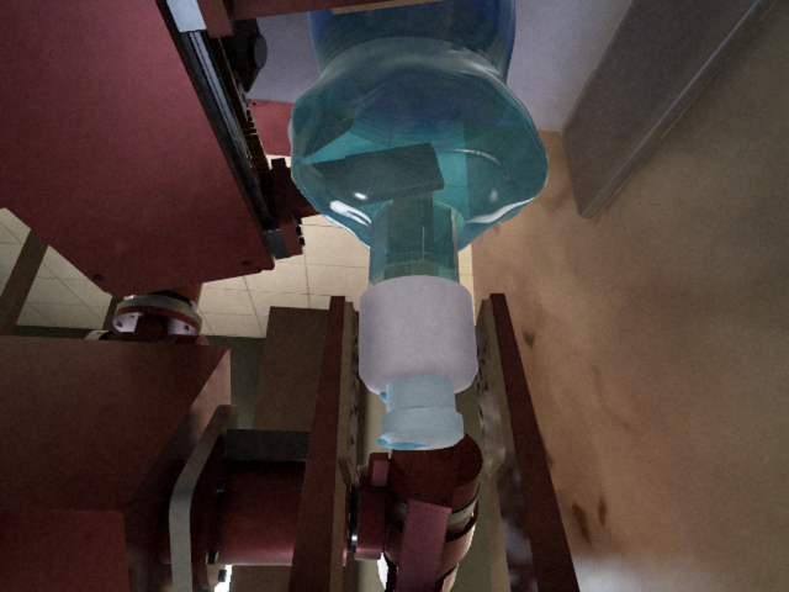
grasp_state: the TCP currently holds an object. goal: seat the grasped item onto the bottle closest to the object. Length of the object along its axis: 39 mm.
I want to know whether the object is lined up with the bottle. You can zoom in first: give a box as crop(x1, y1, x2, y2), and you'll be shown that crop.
crop(210, 230, 540, 560)
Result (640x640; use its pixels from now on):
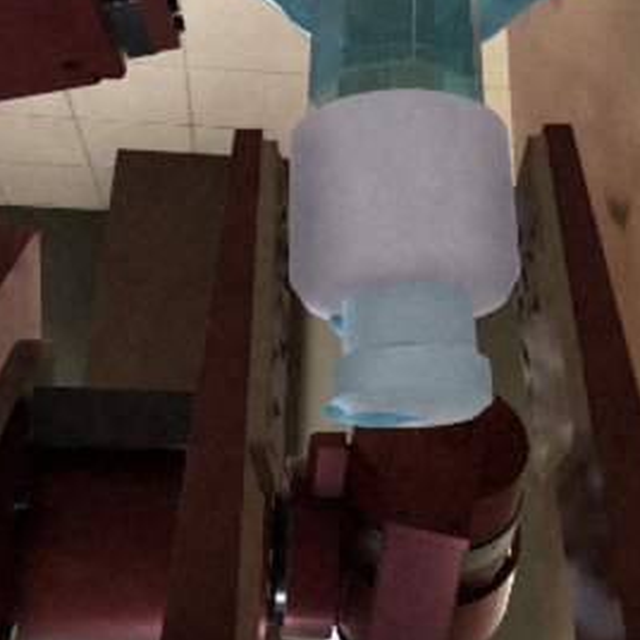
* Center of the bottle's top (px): [397, 104]
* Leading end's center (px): [398, 143]
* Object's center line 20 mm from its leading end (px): [404, 278]
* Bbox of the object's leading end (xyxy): [290, 89, 507, 187]
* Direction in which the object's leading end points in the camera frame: [-0.02, -0.89, 0.46]
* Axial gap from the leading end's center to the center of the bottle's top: 5.4 mm
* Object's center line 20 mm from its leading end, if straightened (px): [400, 277]
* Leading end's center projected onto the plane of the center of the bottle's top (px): [398, 110]
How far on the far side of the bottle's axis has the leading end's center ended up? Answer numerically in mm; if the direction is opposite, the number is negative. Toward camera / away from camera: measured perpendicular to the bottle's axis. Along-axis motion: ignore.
1.6
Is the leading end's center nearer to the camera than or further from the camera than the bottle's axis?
Further
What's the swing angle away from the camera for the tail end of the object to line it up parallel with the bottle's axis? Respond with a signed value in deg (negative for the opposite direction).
0
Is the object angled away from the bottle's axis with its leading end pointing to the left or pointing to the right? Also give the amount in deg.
1° left
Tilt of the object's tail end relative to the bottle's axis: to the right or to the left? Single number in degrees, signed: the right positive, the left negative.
1
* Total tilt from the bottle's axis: 1°
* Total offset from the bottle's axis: 1.6 mm
